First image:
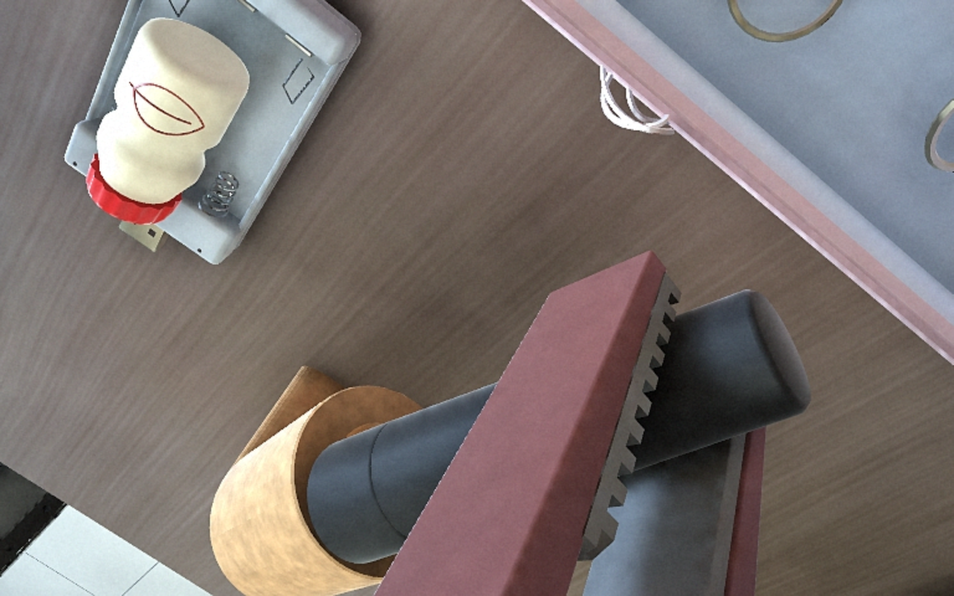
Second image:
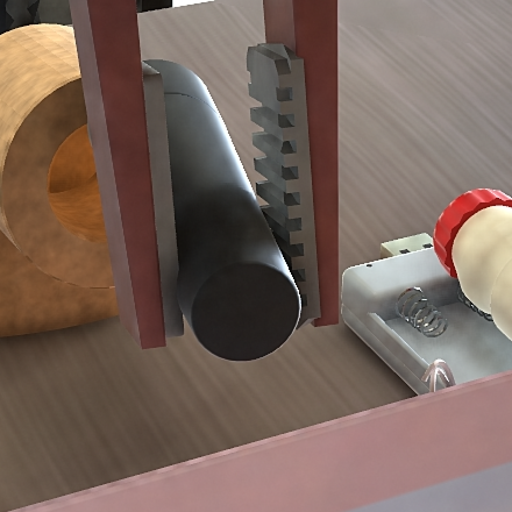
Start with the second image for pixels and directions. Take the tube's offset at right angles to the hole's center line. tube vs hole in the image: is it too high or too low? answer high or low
high

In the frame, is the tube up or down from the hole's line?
It's up from the line in the frame.

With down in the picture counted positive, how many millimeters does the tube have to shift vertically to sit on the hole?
13.6 mm

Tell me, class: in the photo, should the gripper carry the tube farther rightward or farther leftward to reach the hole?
It should carry it farther leftward.

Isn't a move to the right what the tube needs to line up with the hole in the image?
No

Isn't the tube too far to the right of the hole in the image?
Yes

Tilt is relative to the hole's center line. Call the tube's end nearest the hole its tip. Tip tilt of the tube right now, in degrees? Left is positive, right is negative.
-8°

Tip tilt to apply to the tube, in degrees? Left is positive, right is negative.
+8°

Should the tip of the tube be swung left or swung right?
It should be swung left.

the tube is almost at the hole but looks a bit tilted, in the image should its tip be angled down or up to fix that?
its tip should be angled down.

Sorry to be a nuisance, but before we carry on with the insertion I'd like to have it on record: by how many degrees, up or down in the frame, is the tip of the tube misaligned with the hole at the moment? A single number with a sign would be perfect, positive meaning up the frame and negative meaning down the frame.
+7°

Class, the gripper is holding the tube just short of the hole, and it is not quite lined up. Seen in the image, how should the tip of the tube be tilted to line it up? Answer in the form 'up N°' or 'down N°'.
down 7°
